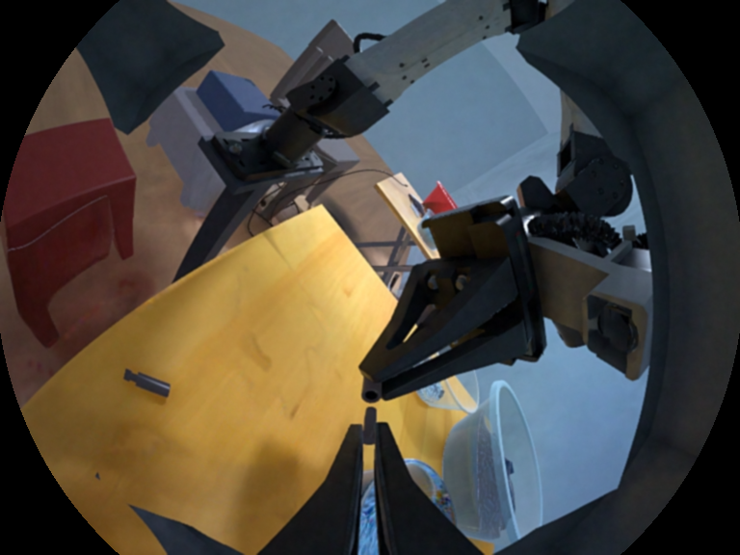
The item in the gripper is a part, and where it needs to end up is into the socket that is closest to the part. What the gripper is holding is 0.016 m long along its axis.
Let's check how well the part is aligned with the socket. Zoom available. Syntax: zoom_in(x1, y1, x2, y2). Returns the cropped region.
zoom_in(320, 360, 420, 460)
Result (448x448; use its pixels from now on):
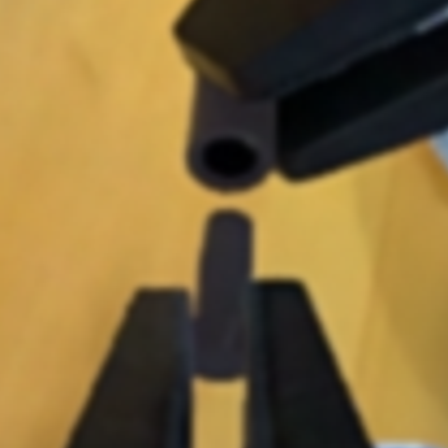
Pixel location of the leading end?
(229,222)
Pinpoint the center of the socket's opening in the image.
(228,162)
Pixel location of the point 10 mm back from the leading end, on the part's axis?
(221,309)
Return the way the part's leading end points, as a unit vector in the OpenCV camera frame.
[0.07, -0.41, 0.91]
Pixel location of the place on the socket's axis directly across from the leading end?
(226,188)
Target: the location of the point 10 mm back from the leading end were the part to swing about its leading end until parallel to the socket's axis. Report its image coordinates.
(223,298)
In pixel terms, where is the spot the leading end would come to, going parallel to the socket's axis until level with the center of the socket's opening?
(231,195)
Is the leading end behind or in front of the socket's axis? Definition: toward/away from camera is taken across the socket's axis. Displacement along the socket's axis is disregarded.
behind
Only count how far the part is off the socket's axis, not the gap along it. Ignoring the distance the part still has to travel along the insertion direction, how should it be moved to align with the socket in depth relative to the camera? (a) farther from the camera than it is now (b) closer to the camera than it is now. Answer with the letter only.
b
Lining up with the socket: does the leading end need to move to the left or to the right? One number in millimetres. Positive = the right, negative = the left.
-0.5
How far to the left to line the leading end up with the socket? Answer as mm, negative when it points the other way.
0.5
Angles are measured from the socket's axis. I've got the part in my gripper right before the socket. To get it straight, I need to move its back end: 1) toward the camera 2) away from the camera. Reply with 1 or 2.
1
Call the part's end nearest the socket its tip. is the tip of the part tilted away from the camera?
no
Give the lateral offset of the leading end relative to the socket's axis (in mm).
4.4
